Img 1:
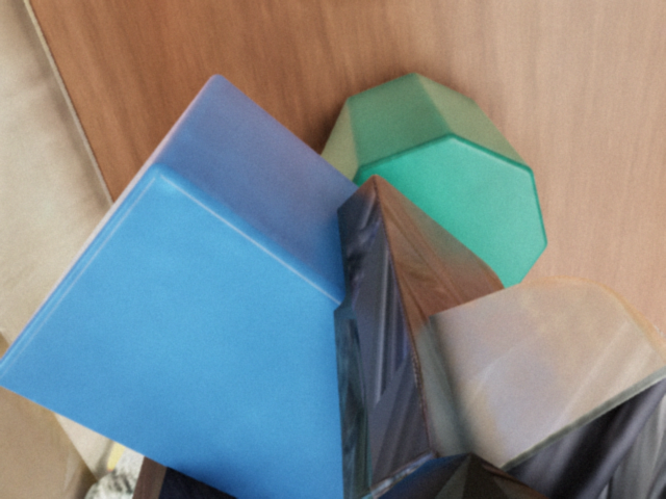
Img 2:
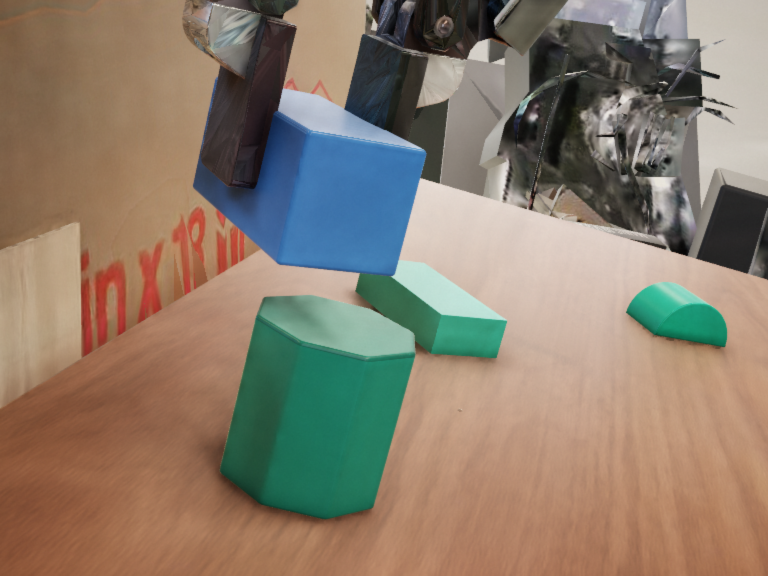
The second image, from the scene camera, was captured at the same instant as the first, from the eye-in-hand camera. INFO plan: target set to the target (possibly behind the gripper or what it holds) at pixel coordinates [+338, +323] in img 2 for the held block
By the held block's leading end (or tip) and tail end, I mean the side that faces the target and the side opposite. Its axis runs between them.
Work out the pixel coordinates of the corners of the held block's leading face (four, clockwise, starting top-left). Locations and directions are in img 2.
(190, 188), (294, 202), (396, 278), (276, 265)

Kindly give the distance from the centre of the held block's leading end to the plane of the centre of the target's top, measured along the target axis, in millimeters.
16 mm

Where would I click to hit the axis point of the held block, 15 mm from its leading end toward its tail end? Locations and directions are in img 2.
(300, 169)

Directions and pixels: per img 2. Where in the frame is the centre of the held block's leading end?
(286, 230)

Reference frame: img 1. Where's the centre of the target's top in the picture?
(437, 246)

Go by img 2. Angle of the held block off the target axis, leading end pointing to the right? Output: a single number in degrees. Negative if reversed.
0

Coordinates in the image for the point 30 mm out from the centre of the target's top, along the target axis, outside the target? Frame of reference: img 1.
(481, 367)

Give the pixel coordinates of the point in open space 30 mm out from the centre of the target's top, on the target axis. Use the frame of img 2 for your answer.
(370, 200)

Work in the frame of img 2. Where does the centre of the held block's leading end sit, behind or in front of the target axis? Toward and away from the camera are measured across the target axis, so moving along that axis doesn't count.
Behind

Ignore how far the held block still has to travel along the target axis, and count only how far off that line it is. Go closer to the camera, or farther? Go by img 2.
Closer.

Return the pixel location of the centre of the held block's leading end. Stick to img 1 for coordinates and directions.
(326, 281)

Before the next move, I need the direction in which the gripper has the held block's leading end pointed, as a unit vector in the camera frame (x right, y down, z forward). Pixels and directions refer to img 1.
[-0.02, -0.52, 0.85]

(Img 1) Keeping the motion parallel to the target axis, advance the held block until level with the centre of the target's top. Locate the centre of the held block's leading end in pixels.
(324, 228)

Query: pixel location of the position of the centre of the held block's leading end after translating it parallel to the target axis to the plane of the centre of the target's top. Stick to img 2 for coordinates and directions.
(271, 293)
